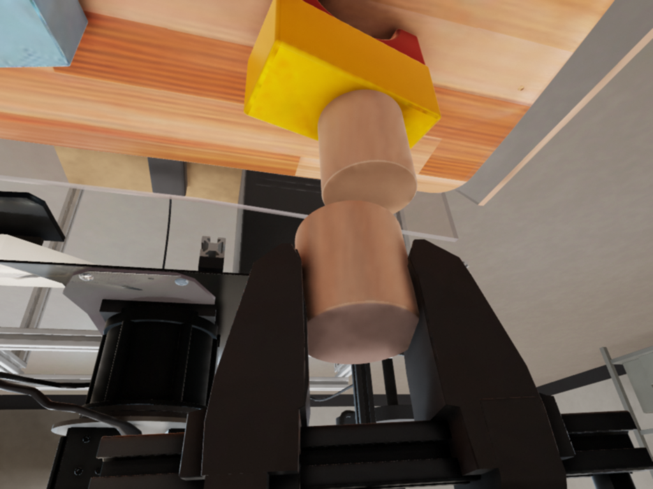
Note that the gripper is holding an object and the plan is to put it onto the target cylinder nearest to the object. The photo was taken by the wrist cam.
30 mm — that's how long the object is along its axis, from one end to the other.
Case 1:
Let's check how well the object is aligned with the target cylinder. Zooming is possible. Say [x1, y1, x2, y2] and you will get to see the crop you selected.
[170, 0, 530, 360]
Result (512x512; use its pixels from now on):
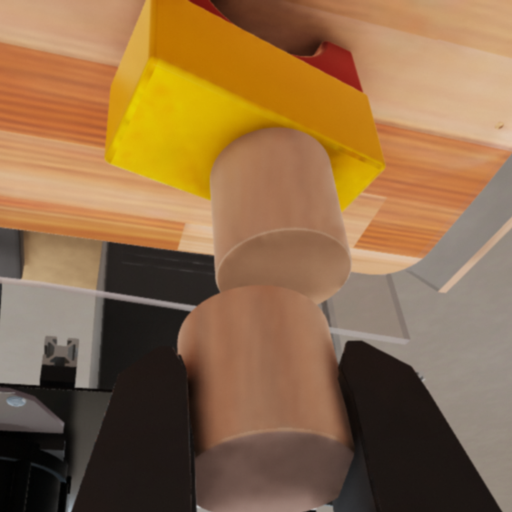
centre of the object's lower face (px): (252,338)
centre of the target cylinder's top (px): (283,276)
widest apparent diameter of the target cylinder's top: 138 px
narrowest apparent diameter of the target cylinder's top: 84 px
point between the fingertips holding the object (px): (260,383)
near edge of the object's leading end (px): (244,284)
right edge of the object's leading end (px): (328,328)
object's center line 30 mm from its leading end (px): (270,478)
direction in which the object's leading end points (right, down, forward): [-0.06, -0.75, 0.66]
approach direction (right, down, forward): [-0.05, -0.85, 0.52]
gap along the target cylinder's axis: 15.8 mm
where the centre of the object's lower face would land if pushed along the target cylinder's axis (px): (246,274)
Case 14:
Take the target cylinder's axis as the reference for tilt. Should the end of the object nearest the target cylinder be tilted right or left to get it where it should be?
right
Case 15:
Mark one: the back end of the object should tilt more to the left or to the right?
left
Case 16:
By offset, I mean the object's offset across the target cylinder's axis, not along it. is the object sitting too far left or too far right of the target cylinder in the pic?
too far left
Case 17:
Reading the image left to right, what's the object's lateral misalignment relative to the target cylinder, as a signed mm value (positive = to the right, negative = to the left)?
-7.6 mm
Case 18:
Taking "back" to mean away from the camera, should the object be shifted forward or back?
back
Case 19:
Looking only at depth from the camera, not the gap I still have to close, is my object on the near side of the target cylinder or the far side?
It's on the near side.
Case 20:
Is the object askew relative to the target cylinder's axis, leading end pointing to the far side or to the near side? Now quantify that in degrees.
far side, 9.6°
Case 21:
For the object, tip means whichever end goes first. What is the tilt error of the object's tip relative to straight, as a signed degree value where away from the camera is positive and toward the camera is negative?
+9.6°
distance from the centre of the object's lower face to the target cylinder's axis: 7.9 mm
